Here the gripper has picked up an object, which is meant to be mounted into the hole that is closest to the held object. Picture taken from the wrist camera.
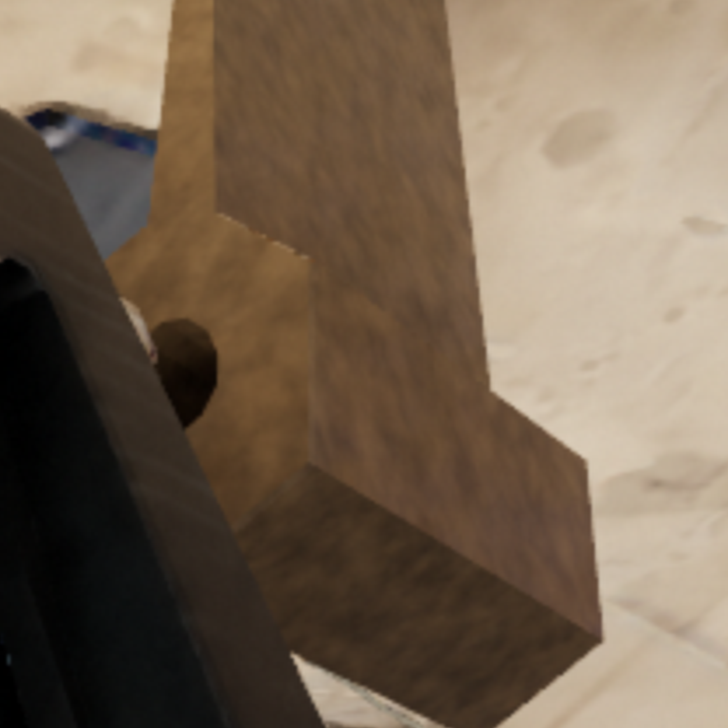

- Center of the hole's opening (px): [170, 376]
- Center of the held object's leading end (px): [149, 358]
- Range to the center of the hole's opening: 12.9 cm
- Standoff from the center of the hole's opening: 14.1 mm
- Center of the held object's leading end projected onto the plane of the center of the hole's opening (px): [274, 435]

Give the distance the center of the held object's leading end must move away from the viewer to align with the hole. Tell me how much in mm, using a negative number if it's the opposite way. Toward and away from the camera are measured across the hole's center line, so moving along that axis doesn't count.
+9.2

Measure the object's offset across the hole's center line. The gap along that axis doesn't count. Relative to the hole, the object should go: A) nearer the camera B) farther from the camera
B
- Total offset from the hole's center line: 9.2 mm
